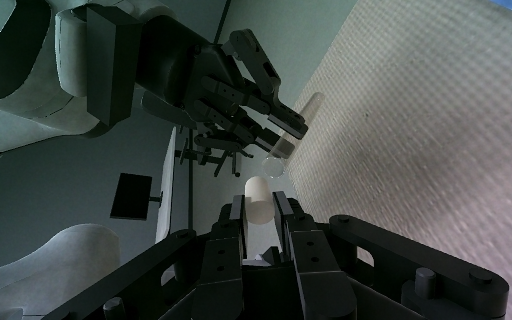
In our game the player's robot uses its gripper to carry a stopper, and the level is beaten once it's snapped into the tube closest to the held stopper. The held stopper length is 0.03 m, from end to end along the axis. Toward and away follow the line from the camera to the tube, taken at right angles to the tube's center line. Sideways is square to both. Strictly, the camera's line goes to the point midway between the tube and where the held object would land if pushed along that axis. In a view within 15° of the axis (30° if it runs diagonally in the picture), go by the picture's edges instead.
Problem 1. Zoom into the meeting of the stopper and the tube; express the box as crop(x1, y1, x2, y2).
crop(200, 140, 300, 240)
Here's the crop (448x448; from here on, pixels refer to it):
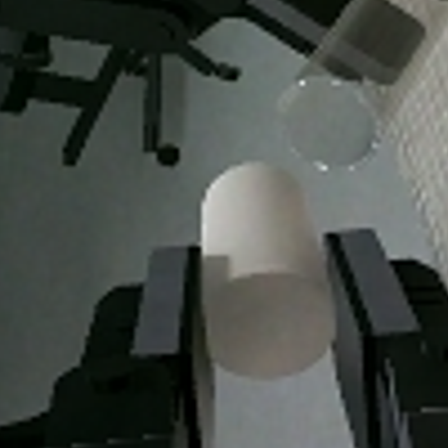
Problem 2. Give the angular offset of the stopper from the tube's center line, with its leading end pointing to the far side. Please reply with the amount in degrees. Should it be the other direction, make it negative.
+15
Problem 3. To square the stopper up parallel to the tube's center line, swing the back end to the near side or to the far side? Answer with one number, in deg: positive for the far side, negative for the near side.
+15
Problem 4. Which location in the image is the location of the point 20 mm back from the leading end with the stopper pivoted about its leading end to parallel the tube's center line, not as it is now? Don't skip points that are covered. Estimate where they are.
(201, 281)
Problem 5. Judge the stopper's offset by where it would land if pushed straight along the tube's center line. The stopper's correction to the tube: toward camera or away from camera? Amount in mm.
Away from camera, 5.0 mm.
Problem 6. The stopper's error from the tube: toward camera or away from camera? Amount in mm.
Toward camera, 5.0 mm.
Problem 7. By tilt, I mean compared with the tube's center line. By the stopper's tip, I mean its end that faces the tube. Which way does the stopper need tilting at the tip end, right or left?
Right
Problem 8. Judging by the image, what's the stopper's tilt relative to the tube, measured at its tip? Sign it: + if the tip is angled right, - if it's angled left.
-21°
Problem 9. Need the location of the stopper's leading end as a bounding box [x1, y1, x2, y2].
[203, 159, 306, 246]
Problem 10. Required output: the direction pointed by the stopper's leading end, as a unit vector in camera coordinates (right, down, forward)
[-0.06, -0.47, 0.88]
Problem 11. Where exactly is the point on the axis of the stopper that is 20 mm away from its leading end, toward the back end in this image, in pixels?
(263, 283)
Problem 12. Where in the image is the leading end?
(255, 203)
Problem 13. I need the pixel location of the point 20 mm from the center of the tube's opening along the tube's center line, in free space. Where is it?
(287, 186)
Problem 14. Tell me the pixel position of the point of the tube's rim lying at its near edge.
(349, 93)
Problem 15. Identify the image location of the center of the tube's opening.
(327, 126)
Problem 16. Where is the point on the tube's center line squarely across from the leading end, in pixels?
(257, 233)
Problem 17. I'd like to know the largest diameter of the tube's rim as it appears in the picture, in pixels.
97 px
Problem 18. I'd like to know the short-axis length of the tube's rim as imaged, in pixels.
77 px
